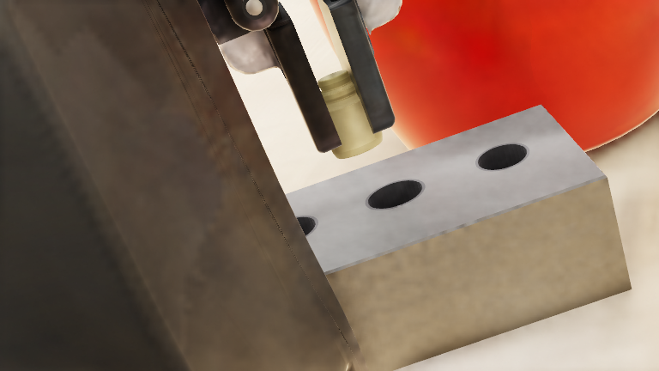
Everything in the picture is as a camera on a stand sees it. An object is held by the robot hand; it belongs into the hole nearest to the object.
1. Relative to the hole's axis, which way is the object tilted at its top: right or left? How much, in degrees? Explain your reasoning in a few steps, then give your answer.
Bottom at (359, 149)
20 mm back along its center line: (334, 82)
If it were straight, that would be at (336, 84)
The difference has a component of 1.5 px left
At about 3.78 px/mm, that's 1.5 / 3.78 = 0.4 mm
Its top leans asin(0.4 / 20) = 1° that way, so its bottom points right
So: left, 1°
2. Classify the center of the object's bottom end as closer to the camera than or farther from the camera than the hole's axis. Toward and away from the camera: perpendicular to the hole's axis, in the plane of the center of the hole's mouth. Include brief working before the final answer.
Bottom at (359, 149), hole at (395, 194)
Gap along the axis ≈ 12.5 mm
Pushed straight in, it lands at (373, 188)
Its miss has a component of 12.5 px farther from the camera
Scale that way ≈ 1.67 px/mm
Offset = 12.5 / 1.67 = 7.5 mm
So: farther
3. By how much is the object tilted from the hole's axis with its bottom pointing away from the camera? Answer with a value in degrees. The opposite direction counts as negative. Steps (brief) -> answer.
If it were straight, the object would be seen about 66° from end-on
It's seen about 74° from end-on
Its top leans 74 - 66 = 8° farther from the camera, so its bottom points closer to the camera
So: -8
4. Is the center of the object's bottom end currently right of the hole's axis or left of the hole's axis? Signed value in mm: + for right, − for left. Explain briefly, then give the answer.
Bottom at (359, 149), hole at (395, 194)
Gap along the axis ≈ 12.5 mm
Pushed straight in, it lands at (373, 188)
Its miss has a component of 18.6 px left
Scale that way ≈ 3.65 px/mm
Offset = 18.6 / 3.65 = 5.1 mm
So: -5.1
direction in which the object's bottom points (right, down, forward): [0.34, 0.89, 0.30]
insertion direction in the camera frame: [0.32, 0.84, 0.43]
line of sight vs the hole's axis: 62°
